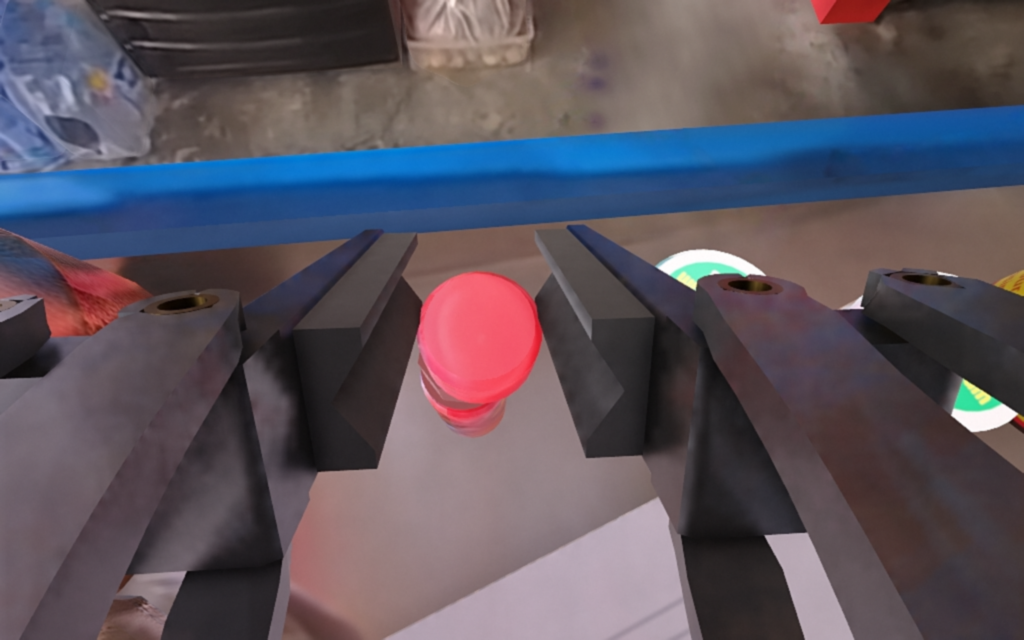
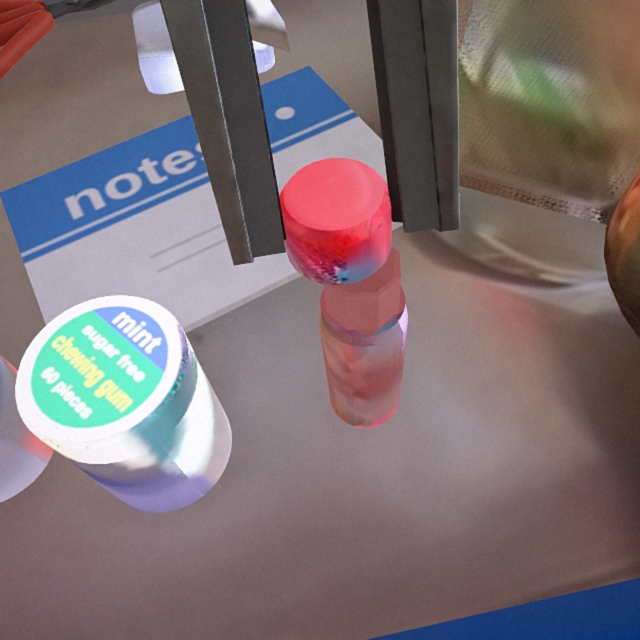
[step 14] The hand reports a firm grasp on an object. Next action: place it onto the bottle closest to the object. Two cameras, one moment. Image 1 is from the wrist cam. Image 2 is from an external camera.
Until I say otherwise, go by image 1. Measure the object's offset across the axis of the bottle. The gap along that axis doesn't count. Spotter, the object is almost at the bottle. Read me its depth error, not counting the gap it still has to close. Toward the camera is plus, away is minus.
+2.5 mm
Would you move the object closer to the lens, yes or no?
No
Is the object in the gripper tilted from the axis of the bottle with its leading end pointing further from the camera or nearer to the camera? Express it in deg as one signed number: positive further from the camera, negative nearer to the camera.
0.6
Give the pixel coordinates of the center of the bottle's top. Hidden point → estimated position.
[459, 351]
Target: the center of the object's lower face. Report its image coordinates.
[480, 348]
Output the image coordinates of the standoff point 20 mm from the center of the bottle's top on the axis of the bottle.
[454, 329]
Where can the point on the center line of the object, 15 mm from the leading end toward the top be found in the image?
[480, 331]
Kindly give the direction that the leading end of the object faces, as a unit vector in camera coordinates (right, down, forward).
[-0.05, 0.32, 0.95]
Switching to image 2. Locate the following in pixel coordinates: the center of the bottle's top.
[361, 265]
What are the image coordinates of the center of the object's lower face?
[338, 243]
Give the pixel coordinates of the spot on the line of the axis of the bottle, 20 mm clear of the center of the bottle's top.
[360, 217]
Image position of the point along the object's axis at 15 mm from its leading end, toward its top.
[334, 205]
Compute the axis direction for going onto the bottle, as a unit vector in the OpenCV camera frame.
[0.08, 0.54, 0.84]
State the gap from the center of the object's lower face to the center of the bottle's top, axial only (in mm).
8.8 mm
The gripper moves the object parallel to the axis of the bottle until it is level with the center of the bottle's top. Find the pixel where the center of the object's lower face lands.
[340, 263]
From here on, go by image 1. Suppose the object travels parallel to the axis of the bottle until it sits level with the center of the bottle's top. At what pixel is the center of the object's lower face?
[481, 356]
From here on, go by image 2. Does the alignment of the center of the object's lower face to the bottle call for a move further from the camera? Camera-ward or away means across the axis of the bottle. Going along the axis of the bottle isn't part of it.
No
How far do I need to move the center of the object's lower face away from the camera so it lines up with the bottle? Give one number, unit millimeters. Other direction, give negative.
-1.0
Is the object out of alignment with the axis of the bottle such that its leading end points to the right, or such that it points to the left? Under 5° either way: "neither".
neither
